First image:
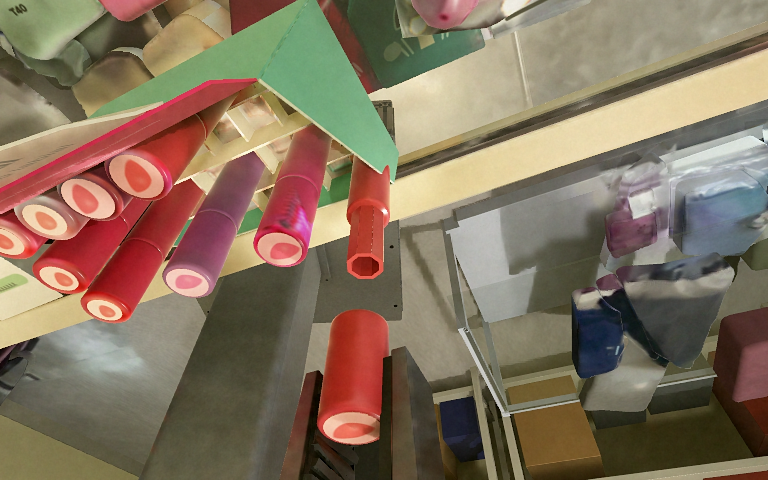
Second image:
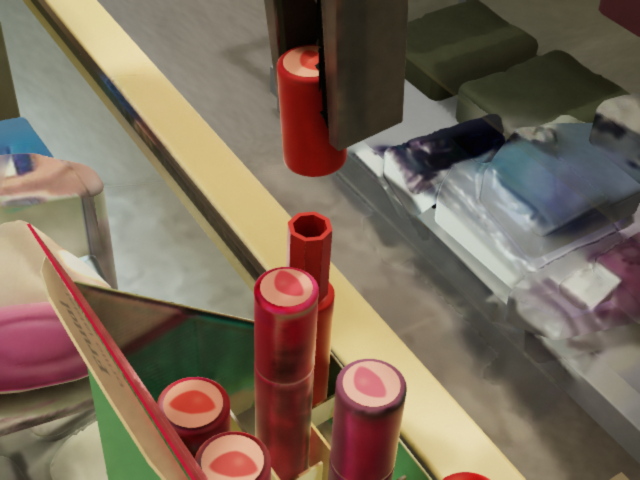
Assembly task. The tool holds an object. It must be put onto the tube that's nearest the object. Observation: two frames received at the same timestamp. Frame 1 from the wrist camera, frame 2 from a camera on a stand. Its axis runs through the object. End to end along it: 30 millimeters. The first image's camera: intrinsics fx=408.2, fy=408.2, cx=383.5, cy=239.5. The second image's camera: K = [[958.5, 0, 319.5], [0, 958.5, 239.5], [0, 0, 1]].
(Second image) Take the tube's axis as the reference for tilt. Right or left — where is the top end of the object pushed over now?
It is pushed over to the left.
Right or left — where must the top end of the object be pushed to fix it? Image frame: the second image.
It must be pushed to the right.
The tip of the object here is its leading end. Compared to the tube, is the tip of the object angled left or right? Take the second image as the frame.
Right.
